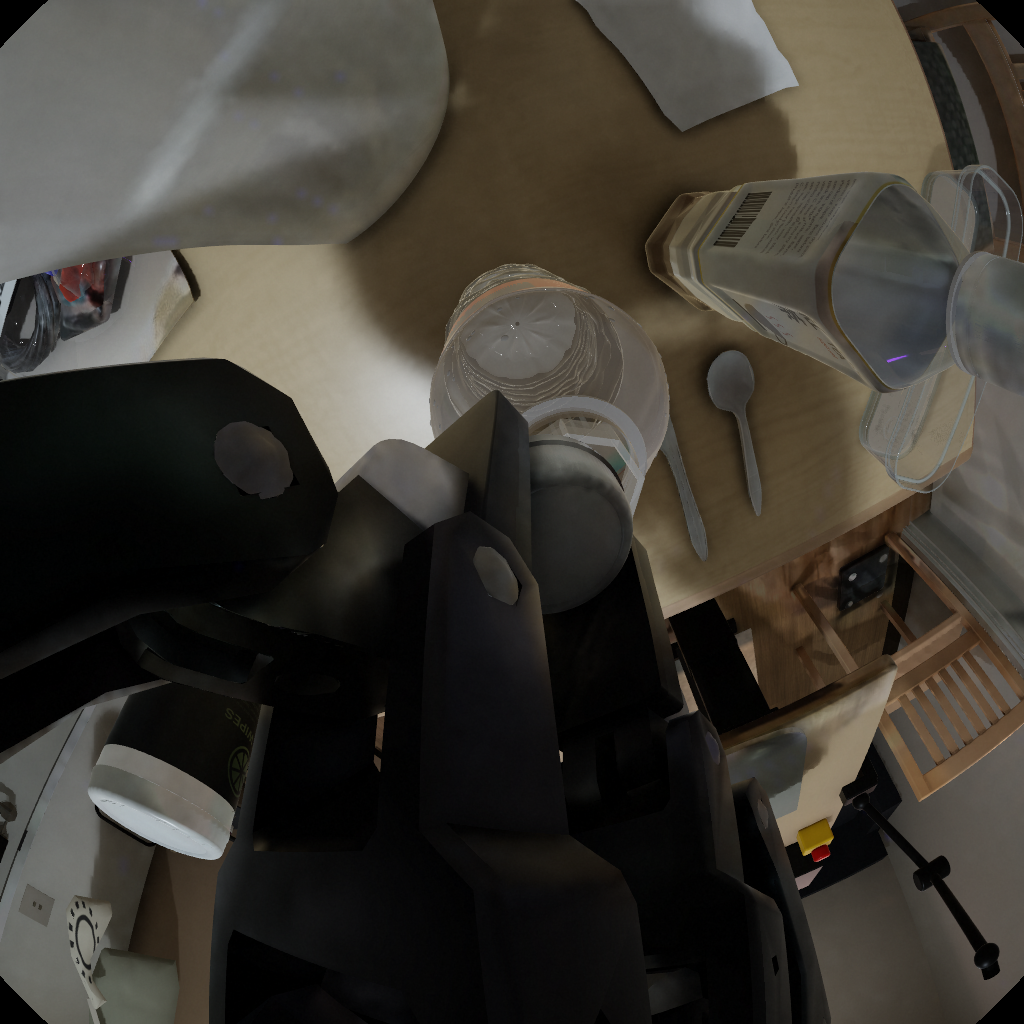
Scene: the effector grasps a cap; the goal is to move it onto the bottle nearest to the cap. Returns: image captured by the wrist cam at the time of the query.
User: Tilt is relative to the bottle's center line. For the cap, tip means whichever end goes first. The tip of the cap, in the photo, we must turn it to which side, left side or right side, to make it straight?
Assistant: right
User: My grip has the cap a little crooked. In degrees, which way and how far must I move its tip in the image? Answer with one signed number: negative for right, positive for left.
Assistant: -10°
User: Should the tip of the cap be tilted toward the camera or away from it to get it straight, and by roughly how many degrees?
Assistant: Toward the camera, 4°
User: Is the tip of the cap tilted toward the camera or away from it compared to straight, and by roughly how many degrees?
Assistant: Away from the camera, 4°
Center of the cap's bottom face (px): (538, 516)
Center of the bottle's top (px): (579, 494)
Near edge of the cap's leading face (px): (513, 437)
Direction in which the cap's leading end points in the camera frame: [-0.20, -0.42, 0.88]
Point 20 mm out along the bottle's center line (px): (603, 562)
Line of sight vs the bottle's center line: 32 deg
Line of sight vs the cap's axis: 30 deg
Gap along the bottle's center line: 0.0051 m
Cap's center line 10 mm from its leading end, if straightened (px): (544, 551)
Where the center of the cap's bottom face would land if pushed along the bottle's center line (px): (535, 501)
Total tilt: 11 deg
